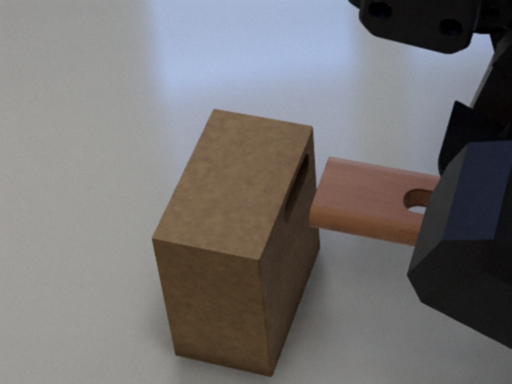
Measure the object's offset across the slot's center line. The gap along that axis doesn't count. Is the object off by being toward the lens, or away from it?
Toward the lens, 6 mm.
